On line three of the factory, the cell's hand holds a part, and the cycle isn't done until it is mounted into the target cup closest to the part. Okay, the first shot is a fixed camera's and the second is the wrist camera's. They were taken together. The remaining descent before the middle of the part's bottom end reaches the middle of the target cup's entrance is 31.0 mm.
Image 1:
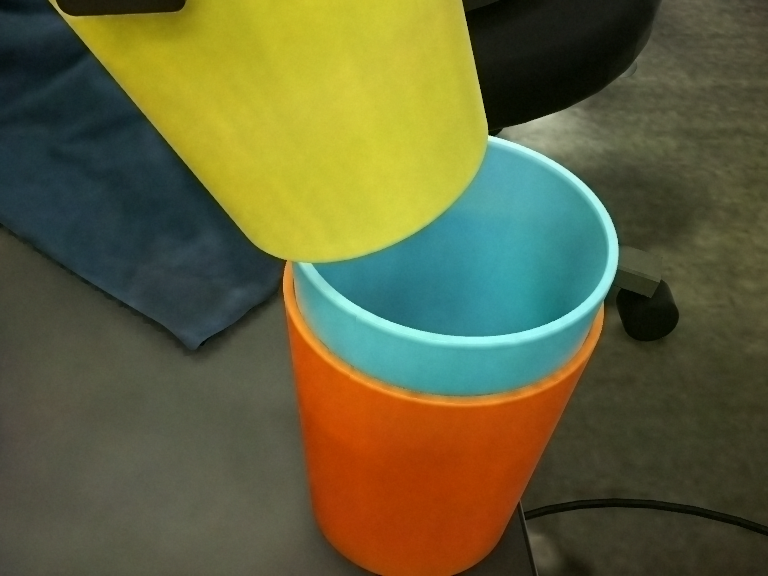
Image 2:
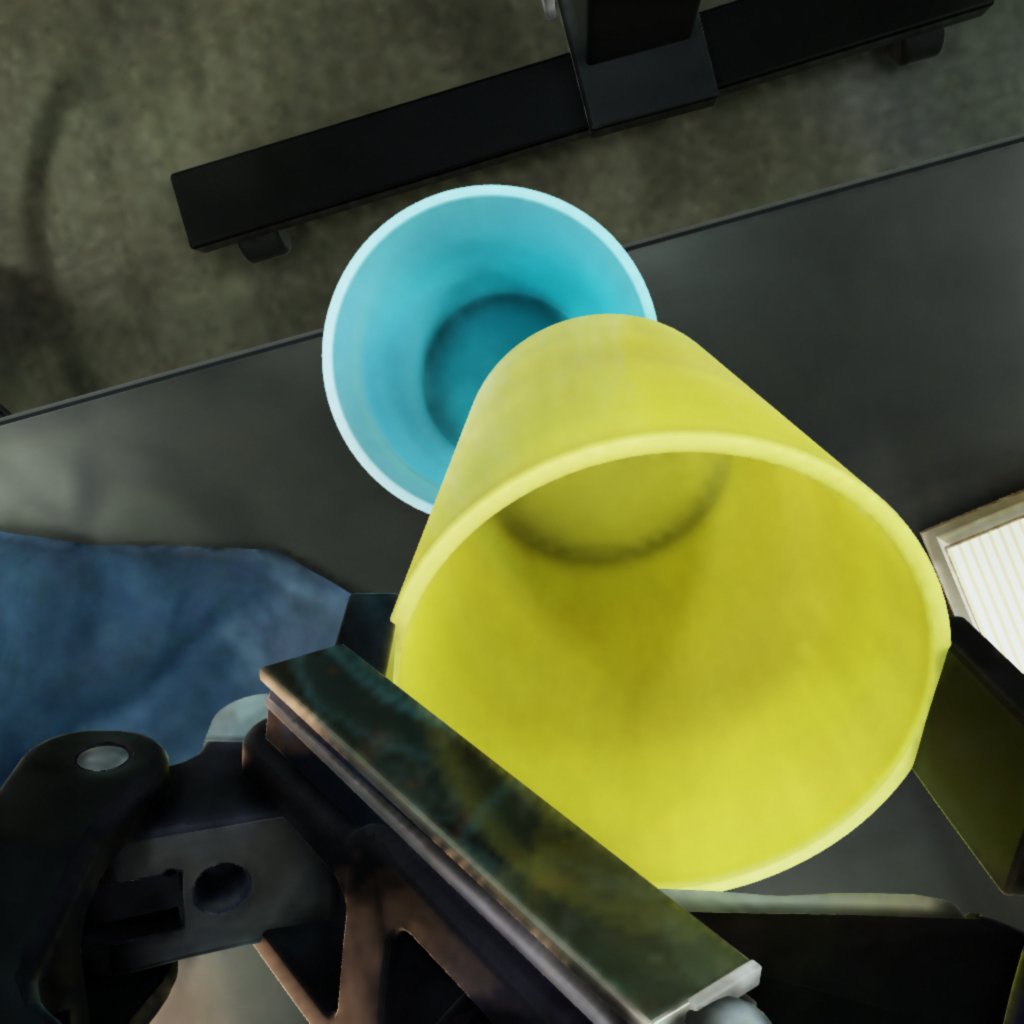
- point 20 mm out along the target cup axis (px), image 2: x=483, y=348
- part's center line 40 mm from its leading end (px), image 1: x=289, y=18
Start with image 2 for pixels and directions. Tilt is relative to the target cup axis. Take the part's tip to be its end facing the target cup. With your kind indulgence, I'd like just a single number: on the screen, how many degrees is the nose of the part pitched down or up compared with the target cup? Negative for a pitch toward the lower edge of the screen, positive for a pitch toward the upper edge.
+25.0°
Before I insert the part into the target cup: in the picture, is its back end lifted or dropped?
Dropped
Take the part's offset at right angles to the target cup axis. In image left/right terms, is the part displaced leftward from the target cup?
No
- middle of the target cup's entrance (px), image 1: x=453, y=226
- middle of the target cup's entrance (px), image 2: x=489, y=356
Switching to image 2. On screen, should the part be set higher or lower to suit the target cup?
higher
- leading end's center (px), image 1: x=363, y=172
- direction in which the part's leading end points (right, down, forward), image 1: [0.35, 0.68, 0.64]
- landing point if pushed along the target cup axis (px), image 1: x=352, y=281
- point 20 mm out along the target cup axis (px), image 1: x=464, y=158
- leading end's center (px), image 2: x=602, y=443
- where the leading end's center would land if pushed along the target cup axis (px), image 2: x=598, y=444
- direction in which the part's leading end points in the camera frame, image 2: [-0.03, -0.47, 0.88]
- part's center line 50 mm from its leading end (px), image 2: x=633, y=570
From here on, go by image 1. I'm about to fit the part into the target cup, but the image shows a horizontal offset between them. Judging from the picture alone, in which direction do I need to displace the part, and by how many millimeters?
Right, 21 mm.
